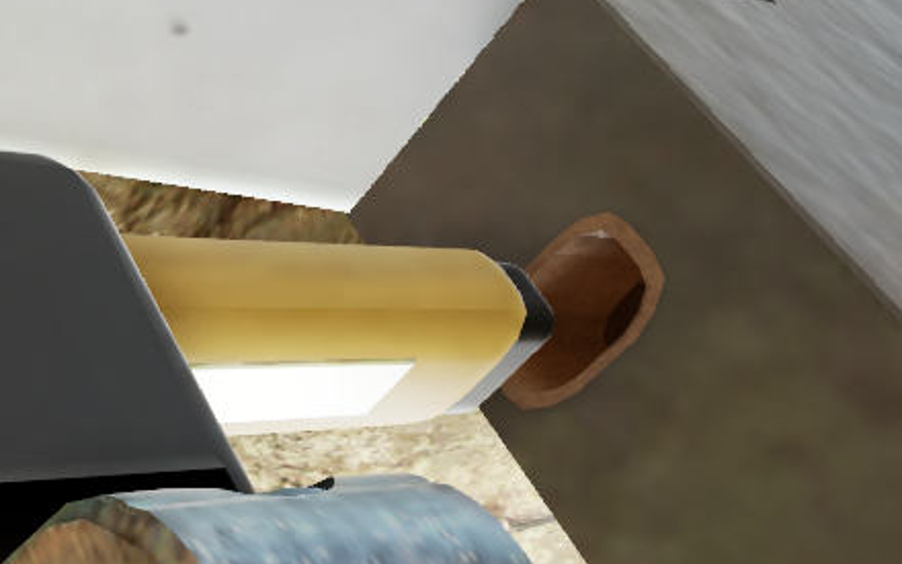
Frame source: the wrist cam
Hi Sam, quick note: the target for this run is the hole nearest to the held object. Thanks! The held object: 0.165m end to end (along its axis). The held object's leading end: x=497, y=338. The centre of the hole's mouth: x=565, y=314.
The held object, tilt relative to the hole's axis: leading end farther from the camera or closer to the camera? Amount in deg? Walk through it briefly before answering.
If it were straight, the held object would be seen about 37° from end-on
It's seen about 38° from end-on
Its rear end leans 38 - 37 = 1° farther from the camera, so its leading end points closer to the camera
Final answer: 1° closer
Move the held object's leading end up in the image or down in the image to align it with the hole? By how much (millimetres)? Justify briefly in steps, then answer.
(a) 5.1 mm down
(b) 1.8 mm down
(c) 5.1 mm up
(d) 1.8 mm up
Leading end at x=497, y=338, hole at x=565, y=314
Gap along the axis ≈ 15.7 mm
Pushed straight in, it lands at x=615, y=335
Its miss has a component of 21.6 px down in the image
Scale that way ≈ 11.72 px/mm
Offset = 21.6 / 11.72 = 1.8 mm
Final answer: d
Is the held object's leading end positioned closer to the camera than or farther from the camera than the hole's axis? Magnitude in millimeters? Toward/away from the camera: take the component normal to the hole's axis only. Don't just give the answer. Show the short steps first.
Leading end at x=497, y=338, hole at x=565, y=314
Gap along the axis ≈ 15.7 mm
Pushed straight in, it lands at x=615, y=335
Its miss has a component of 48.8 px closer to the camera
Scale that way ≈ 10.56 px/mm
Offset = 48.8 / 10.56 = 4.6 mm
Final answer: 4.6 mm closer
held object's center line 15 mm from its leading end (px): x=362, y=340
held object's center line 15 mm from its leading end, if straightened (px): x=365, y=342
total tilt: 1°
